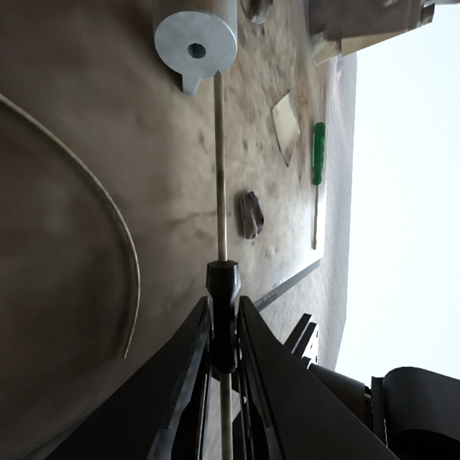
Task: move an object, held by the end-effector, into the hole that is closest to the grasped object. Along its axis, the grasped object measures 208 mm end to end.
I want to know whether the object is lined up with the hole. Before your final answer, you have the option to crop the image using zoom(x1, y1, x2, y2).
zoom(170, 20, 280, 130)
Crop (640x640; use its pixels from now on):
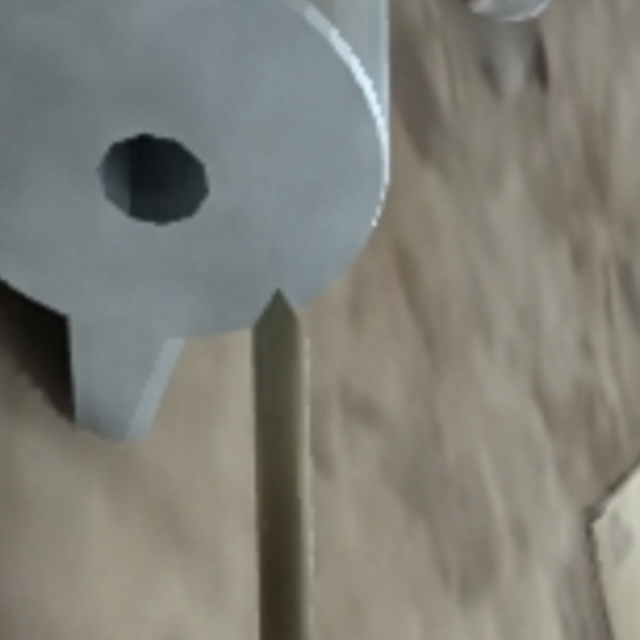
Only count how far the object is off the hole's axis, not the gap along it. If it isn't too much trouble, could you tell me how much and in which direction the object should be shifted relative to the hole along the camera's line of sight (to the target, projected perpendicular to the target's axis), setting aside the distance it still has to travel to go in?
2 mm toward the camera
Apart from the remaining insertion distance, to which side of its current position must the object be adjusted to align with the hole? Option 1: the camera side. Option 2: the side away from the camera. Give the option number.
1
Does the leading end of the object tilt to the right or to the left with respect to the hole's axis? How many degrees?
0°
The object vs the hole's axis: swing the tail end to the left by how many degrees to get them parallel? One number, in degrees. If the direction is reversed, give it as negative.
0
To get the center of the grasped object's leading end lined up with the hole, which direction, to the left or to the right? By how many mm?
8 mm left
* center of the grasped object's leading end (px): (278, 287)
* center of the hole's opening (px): (153, 181)
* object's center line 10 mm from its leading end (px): (282, 441)
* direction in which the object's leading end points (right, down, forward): [-0.02, -0.99, -0.11]
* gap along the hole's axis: 5 mm
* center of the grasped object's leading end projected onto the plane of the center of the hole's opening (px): (276, 207)
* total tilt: 1°
